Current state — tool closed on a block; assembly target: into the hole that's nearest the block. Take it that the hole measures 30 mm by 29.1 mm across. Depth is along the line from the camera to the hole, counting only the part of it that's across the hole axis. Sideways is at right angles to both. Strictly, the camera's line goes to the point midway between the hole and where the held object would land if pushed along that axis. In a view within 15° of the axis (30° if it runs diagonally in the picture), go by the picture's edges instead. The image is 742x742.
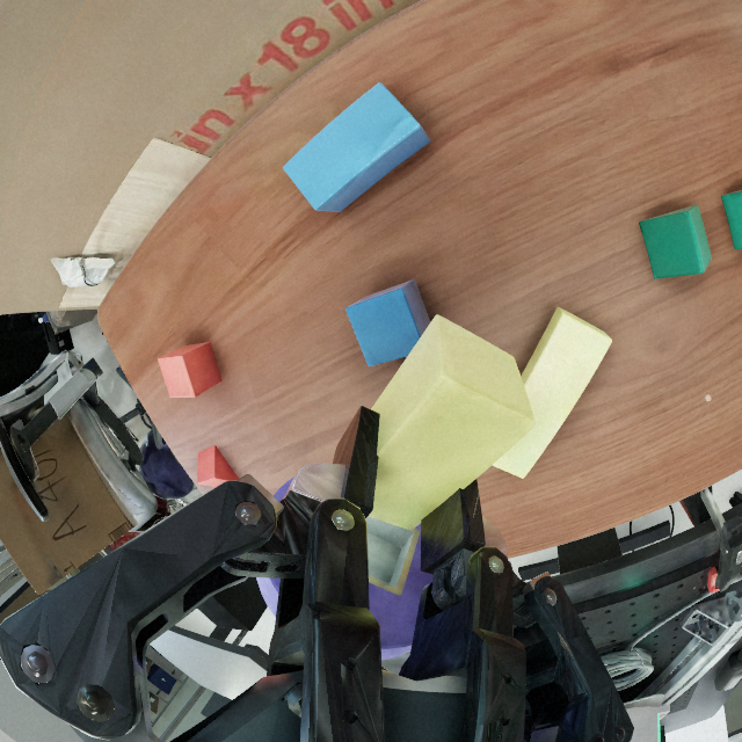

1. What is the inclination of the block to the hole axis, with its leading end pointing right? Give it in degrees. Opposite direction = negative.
-10

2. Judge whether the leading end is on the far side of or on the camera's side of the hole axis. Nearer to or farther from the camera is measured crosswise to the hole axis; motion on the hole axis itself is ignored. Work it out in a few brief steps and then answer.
Leading end at (378, 484), hole at (372, 543)
Gap along the axis ≈ 27.6 mm
Pushed straight in, it lands at (355, 527)
Its miss has a component of 5.0 px away from the camera
Scale that way ≈ 1.92 px/mm
Offset = 5.0 / 1.92 = 2.6 mm
Final answer: far side

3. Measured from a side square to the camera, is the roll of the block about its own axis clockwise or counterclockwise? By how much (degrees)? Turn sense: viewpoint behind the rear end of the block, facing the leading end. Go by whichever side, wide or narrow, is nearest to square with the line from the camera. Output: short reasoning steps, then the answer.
Across its leading end, its midline runs from (342, 470) to (413, 496)
Square to the camera, that would run from (349, 457) to (408, 511)
So it's rolled about 29° counterclockwise
Final answer: 29° counterclockwise

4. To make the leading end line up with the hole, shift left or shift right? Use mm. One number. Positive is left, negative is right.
-9.4

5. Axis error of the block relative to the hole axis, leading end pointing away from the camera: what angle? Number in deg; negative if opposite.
6

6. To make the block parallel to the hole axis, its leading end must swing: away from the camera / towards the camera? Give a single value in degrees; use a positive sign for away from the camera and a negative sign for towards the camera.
-6

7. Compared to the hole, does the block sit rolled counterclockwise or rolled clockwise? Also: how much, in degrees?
15° counterclockwise

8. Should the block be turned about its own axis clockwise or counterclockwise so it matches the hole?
clockwise

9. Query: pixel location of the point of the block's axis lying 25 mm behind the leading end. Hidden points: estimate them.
(415, 445)

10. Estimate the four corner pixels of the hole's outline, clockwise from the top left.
(352, 503), (413, 532), (396, 587), (325, 554)

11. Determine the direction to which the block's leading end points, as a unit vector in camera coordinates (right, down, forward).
[-0.44, 0.69, 0.58]

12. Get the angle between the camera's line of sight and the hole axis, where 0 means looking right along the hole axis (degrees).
38

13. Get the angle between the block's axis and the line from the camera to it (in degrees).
41

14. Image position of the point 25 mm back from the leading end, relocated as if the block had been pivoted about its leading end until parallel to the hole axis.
(406, 432)

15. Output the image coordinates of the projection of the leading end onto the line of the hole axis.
(399, 502)
